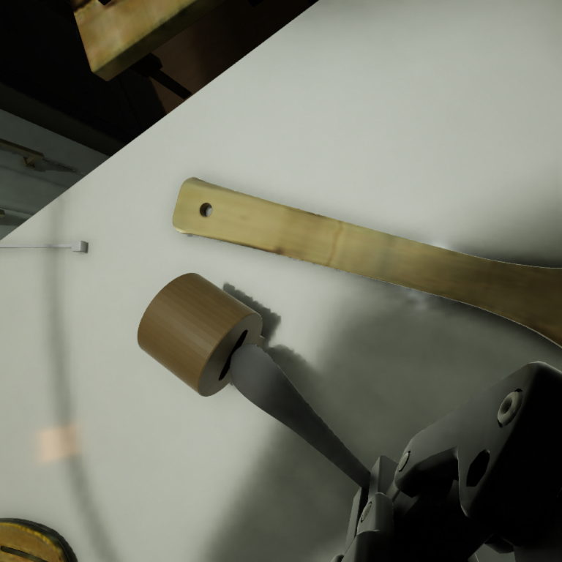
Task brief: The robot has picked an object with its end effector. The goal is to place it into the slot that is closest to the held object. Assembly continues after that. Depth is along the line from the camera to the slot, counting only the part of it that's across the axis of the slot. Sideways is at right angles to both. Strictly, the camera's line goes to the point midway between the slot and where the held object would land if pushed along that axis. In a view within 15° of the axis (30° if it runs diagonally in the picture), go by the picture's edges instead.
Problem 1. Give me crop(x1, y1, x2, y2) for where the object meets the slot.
crop(180, 290, 390, 500)
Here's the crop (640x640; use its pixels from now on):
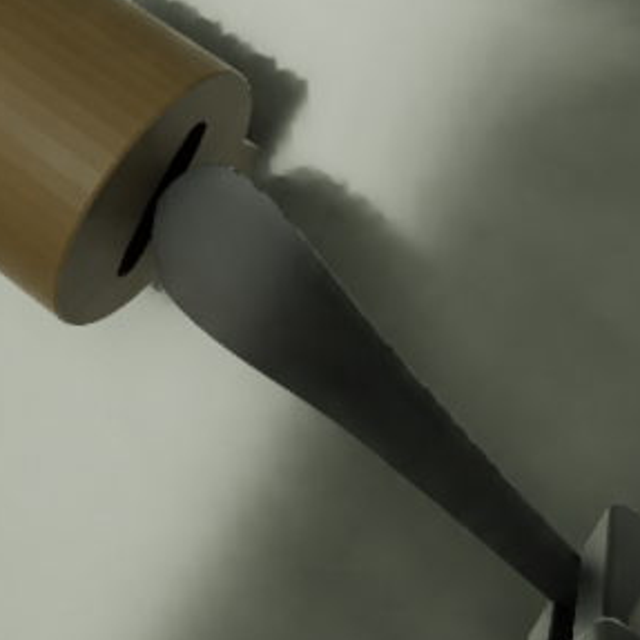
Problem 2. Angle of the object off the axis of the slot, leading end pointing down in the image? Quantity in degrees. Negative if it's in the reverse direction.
-5.4
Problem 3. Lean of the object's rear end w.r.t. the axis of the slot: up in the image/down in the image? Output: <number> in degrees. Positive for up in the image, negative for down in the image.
-5.4
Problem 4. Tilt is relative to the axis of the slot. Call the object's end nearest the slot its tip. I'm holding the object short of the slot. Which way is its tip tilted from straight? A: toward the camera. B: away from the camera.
B
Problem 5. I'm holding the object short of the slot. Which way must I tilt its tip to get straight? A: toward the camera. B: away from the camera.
A
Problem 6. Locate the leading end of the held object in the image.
(163, 199)
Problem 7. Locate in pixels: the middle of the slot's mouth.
(160, 200)
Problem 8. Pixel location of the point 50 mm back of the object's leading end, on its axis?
(395, 412)
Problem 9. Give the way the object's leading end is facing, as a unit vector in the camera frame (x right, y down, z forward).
[-0.65, -0.44, 0.62]
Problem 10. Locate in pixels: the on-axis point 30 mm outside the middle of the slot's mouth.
(322, 316)
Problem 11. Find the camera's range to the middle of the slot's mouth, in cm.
20.9 cm
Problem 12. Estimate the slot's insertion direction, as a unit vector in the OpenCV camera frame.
[-0.80, -0.49, 0.35]
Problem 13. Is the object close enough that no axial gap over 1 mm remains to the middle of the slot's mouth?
Yes
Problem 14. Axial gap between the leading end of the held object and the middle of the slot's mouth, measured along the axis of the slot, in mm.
0.3 mm
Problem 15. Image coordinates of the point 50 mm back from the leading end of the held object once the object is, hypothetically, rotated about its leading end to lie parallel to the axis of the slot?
(443, 399)
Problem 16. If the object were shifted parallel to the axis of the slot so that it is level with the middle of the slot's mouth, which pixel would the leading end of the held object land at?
(161, 197)
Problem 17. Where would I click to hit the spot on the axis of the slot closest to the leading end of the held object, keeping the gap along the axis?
(162, 201)
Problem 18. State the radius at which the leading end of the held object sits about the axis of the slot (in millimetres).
0.4 mm
